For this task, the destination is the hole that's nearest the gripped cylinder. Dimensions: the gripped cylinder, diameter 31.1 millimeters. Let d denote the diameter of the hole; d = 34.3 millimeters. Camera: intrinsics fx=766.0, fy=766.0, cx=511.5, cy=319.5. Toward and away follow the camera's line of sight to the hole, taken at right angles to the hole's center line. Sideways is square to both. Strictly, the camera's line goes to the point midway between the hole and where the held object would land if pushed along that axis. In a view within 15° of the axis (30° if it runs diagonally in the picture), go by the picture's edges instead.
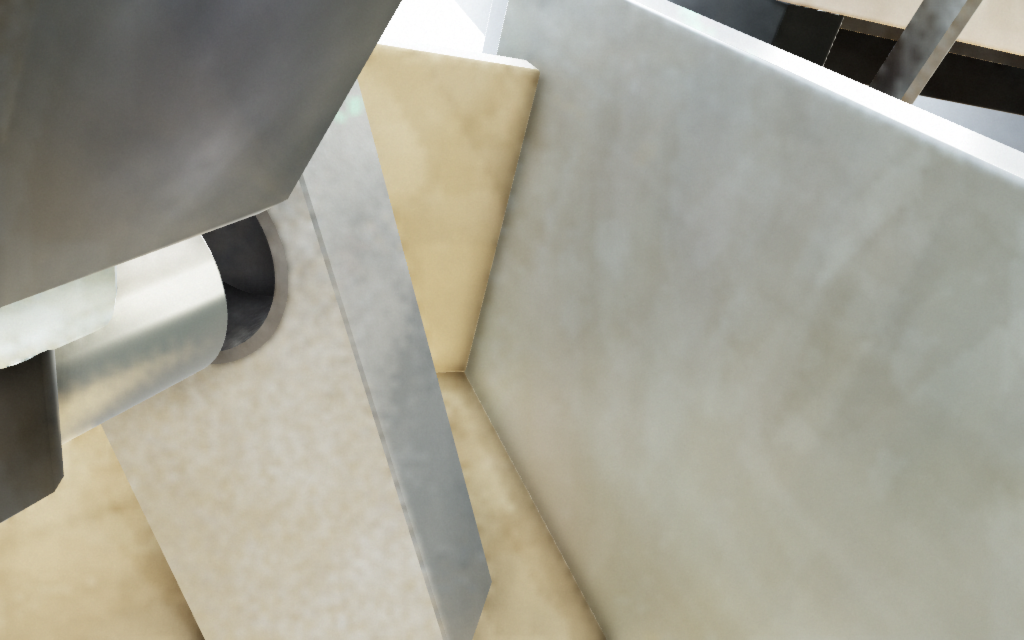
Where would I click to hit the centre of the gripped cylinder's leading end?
(150, 279)

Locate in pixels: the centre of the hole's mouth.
(173, 255)

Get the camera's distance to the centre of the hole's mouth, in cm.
13.0 cm

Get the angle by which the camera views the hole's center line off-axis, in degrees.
43 deg

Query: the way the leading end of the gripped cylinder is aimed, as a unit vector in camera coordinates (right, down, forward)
[0.45, -0.37, 0.81]

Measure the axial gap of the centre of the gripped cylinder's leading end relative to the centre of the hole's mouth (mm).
5.0 mm

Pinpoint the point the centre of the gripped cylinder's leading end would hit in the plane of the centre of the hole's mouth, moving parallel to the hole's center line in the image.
(171, 266)

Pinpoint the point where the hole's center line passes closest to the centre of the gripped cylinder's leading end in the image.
(152, 267)

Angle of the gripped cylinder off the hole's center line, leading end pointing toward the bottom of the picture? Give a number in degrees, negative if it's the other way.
9

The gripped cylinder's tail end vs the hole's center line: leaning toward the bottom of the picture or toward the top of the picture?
up

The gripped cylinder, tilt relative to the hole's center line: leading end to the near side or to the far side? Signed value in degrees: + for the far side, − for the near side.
-11

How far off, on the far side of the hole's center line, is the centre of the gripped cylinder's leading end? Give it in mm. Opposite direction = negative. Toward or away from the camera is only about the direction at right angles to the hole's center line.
1.6
